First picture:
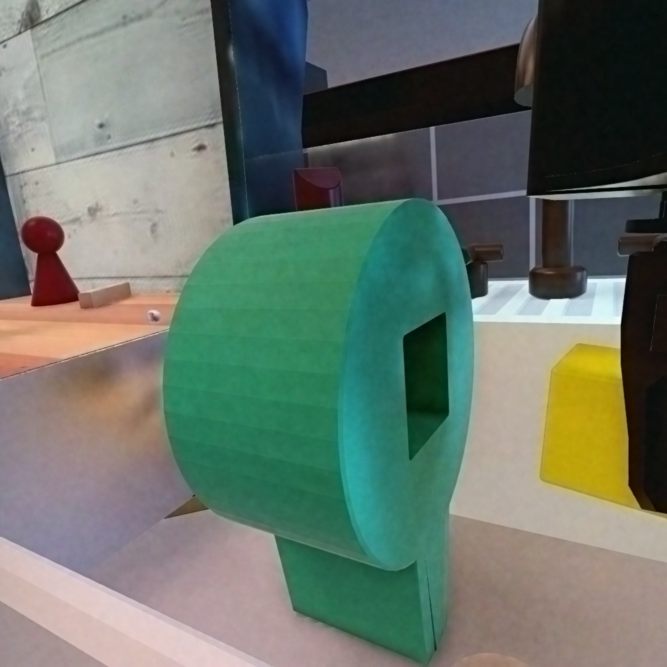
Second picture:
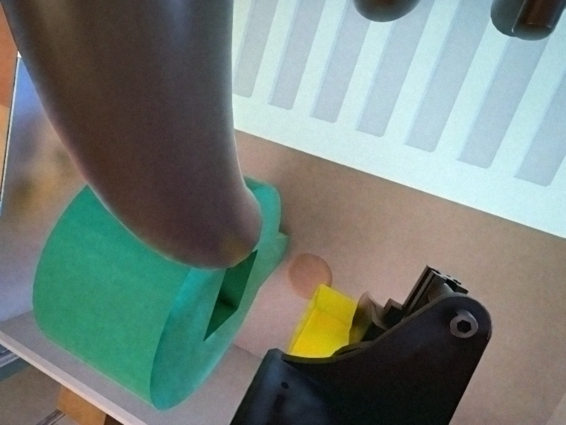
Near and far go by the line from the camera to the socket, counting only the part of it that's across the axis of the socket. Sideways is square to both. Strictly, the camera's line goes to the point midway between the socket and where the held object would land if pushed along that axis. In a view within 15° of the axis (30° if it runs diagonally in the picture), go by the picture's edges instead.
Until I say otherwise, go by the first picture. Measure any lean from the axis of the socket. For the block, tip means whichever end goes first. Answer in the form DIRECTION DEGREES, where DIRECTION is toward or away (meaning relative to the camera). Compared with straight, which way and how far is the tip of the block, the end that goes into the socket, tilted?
away 4

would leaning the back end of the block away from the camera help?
yes

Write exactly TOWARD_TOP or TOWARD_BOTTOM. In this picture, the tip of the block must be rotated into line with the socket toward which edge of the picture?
TOWARD_BOTTOM

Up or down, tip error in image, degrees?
Up 6°

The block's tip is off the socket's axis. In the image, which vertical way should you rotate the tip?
Down

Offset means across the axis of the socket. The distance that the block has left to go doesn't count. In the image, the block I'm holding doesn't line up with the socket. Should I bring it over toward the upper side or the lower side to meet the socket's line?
upper

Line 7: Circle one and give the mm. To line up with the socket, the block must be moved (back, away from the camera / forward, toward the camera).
Forward, toward the camera, 1 mm

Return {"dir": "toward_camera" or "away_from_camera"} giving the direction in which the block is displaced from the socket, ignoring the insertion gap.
{"dir": "away_from_camera"}

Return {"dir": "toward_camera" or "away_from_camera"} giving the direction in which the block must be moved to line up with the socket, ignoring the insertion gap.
{"dir": "toward_camera"}
